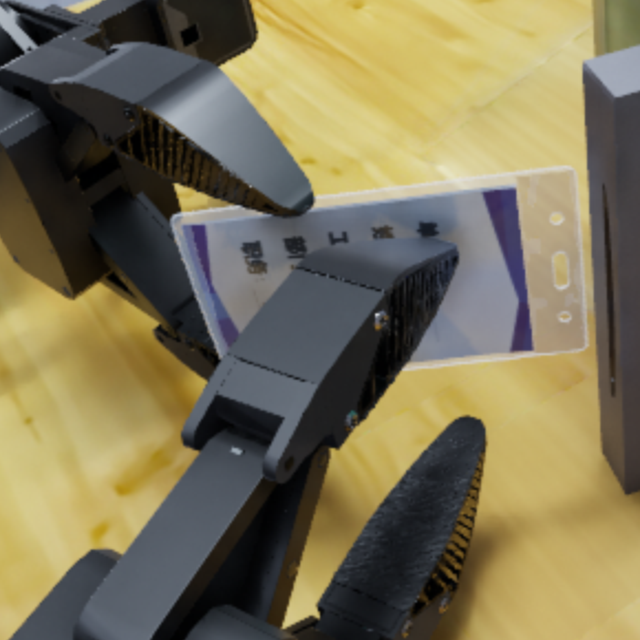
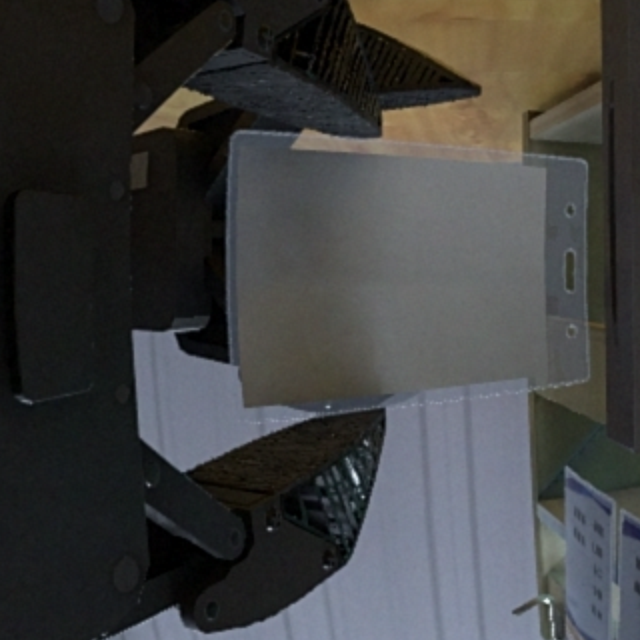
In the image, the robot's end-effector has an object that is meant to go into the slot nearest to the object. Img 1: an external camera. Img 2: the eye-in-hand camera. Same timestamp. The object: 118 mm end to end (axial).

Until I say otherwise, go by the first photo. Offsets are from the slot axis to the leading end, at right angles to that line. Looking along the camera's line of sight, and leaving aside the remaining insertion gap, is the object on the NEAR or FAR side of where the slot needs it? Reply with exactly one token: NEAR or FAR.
NEAR
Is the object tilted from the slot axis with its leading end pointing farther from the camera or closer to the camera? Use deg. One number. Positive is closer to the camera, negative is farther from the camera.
11
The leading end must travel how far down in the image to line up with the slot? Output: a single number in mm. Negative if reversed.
13.1
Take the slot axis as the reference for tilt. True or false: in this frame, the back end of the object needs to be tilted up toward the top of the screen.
False
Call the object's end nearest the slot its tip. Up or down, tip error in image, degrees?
Down 11°
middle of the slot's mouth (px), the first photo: (610, 302)
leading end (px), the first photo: (583, 266)
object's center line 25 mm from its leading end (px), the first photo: (501, 275)
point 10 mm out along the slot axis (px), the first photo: (581, 311)
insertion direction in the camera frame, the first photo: [0.95, -0.28, 0.14]
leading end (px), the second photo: (587, 270)
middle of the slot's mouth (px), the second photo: (612, 211)
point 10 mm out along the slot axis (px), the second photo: (585, 211)
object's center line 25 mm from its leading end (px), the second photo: (526, 271)
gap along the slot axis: 8.8 mm
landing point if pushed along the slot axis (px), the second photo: (611, 270)
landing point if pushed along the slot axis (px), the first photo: (610, 257)
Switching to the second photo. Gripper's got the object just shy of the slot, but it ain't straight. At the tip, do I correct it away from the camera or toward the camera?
Toward
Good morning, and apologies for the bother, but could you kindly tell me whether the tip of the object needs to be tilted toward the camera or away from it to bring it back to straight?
Toward
